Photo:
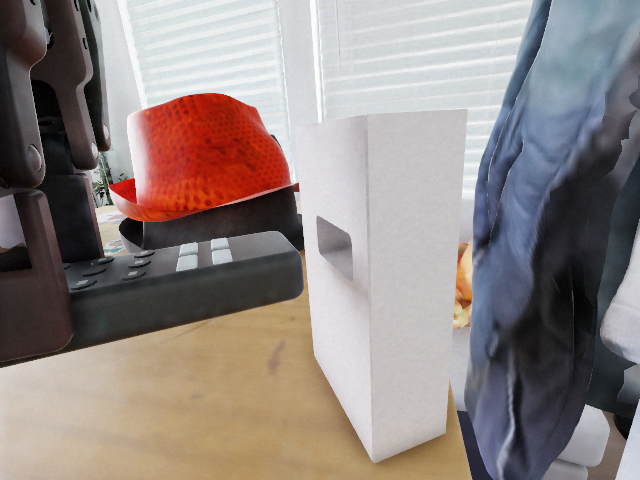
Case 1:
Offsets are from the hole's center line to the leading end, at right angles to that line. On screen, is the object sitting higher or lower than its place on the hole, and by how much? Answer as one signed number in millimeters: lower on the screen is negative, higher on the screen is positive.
-2.3 mm
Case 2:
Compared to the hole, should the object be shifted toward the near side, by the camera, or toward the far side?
Toward the near side, 4.1 mm.
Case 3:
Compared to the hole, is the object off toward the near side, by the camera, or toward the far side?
Toward the far side, 4.1 mm.
